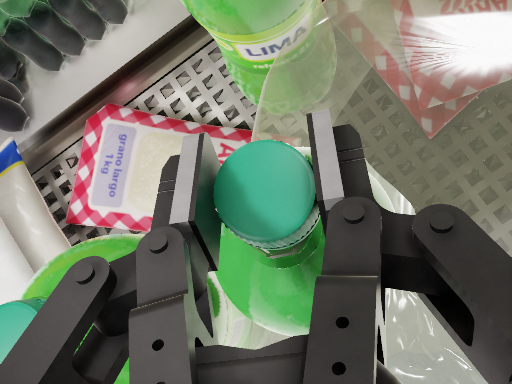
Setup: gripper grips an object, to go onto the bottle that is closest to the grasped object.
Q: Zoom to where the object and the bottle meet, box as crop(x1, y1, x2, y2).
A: crop(220, 120, 380, 280)
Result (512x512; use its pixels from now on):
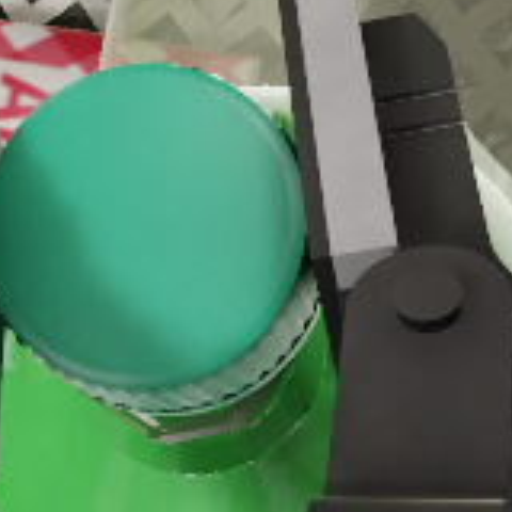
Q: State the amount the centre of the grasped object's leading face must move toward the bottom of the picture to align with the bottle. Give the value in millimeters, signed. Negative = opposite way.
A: 3.5
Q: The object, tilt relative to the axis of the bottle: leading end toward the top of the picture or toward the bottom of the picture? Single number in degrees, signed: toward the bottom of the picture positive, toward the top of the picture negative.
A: 2
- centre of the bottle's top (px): (171, 326)
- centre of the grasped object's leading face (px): (170, 255)
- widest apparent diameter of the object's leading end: 321 px
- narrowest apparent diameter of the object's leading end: 309 px
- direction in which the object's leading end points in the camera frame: [0.20, 0.20, 0.96]
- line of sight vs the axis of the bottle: 12°
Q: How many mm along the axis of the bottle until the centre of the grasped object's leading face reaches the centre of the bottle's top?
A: Unclear when looking along the axis: about 18 to 39 mm. A look from the side would settle it.
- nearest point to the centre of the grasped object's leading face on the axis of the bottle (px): (115, 292)
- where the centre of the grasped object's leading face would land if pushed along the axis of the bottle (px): (217, 295)
